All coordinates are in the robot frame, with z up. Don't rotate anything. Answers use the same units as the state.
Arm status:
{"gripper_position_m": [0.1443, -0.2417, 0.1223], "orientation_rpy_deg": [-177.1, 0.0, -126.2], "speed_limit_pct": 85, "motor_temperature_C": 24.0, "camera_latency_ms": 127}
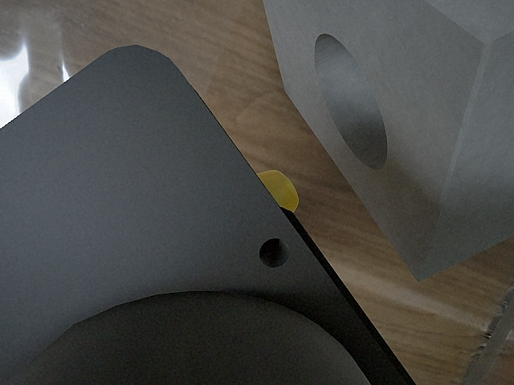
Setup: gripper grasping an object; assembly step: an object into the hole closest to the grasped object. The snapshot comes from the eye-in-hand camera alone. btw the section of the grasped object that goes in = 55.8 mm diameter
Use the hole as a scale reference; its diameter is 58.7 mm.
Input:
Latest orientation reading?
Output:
[-177.1, 0.0, -126.2]
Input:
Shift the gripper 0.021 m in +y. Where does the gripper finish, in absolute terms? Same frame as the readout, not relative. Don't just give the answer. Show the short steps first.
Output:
Now at [0.1443, -0.2417, 0.1223]
Move by [0.0000, 0.0210, 0.0000]
x: 0.1443 + 0.0000 = 0.1443
y: -0.2417 + 0.0210 = -0.2207
z: 0.1223 + 0.0000 = 0.1223
Final answer: [0.1443, -0.2207, 0.1223]
